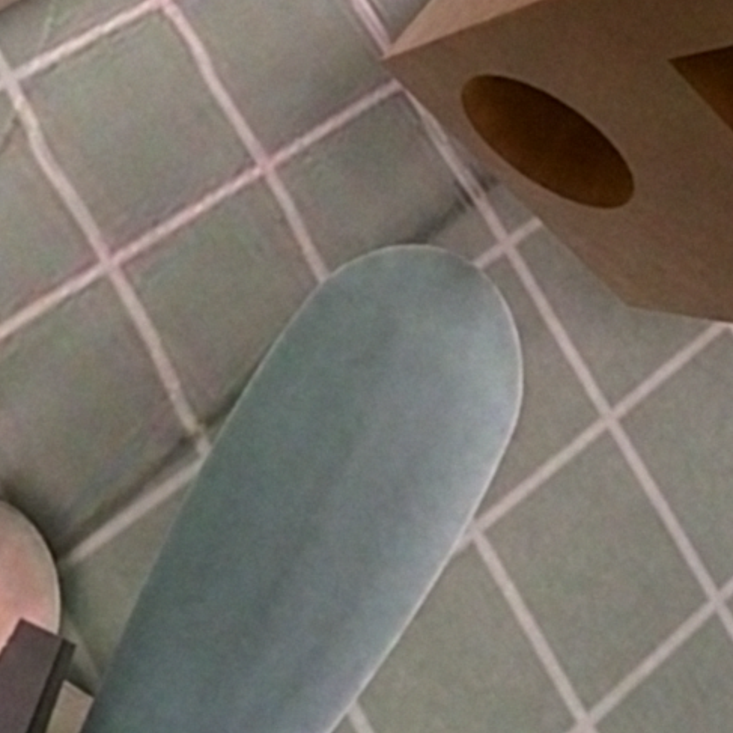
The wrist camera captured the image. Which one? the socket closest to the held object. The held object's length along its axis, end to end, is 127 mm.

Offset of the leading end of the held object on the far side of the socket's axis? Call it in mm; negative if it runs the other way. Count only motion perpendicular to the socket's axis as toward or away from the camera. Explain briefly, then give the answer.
Leading end at (466, 263), socket at (543, 144)
Gap along the axis ≈ 23.7 mm
Pushed straight in, it lands at (555, 129)
Its miss has a component of 18.4 px to the near side
Scale that way ≈ 2.65 px/mm
Offset = 18.4 / 2.65 = 6.9 mm
Answer: -6.9
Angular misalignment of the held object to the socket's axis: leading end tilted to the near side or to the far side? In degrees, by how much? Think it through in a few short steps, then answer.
If it were straight, the held object would be seen about 76° from end-on
It's seen about 77° from end-on
Its tail end leans 77 - 76 = 1° to the far side, so its leading end points to the near side
Answer: near side, 1°
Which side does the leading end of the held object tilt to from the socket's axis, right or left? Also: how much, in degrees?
left, 3°
